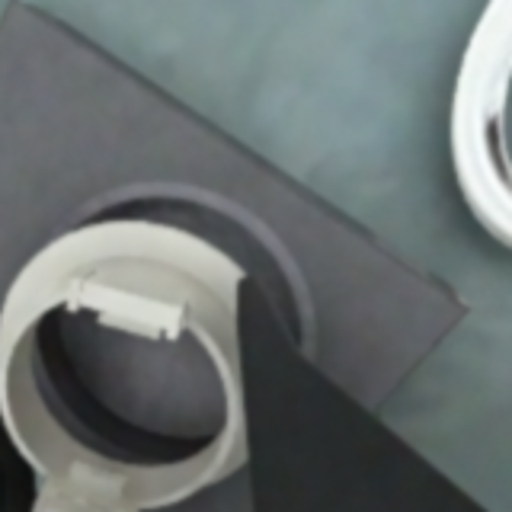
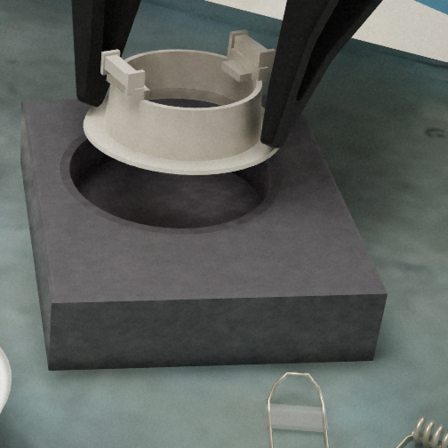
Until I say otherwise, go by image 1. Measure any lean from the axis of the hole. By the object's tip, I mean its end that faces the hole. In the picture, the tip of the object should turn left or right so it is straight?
right
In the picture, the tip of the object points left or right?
left
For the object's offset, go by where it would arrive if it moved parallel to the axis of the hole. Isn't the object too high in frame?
No
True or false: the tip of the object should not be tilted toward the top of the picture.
True
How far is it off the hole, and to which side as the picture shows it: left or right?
1.4 mm to the left
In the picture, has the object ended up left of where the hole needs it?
Yes
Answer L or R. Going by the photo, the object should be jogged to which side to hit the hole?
R
